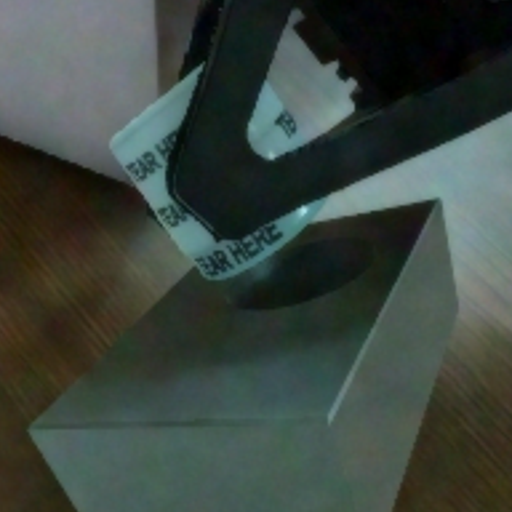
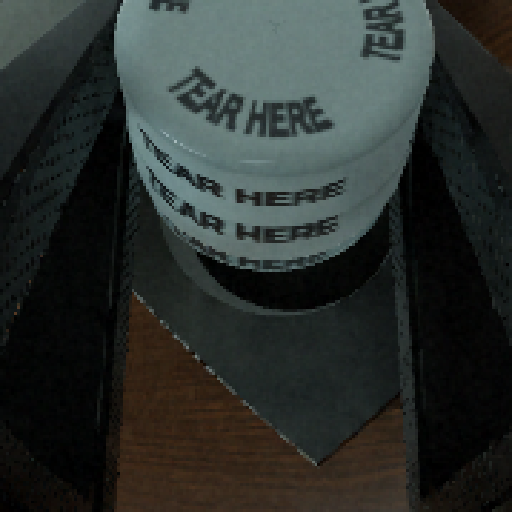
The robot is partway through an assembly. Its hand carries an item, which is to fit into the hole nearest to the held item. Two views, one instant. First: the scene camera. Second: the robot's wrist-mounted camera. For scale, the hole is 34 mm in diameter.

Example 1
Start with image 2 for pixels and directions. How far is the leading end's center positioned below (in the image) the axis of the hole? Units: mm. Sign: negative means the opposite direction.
-4.4
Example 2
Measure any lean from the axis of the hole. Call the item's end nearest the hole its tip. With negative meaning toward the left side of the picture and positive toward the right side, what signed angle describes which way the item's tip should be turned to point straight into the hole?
+7°
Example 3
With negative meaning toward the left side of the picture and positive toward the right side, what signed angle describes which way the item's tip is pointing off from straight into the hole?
-7°
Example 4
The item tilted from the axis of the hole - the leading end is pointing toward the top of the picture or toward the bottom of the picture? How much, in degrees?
down, 15 deg
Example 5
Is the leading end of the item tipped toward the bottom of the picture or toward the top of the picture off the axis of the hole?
down
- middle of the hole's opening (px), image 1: (299, 271)
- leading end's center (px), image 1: (267, 234)
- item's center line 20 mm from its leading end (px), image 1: (210, 149)
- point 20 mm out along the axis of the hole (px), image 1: (271, 181)
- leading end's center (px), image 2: (269, 159)
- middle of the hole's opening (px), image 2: (279, 200)
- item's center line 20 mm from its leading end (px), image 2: (272, 86)
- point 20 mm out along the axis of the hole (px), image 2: (263, 182)
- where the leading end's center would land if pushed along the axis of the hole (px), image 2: (277, 171)
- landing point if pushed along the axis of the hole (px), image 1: (281, 280)
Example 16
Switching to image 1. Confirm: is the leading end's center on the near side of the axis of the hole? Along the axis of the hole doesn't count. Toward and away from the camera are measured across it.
yes
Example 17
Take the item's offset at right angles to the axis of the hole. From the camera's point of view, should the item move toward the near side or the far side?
Toward the far side.
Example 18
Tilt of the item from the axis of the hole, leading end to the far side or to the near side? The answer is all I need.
near side
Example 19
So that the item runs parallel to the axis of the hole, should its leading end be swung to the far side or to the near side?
far side
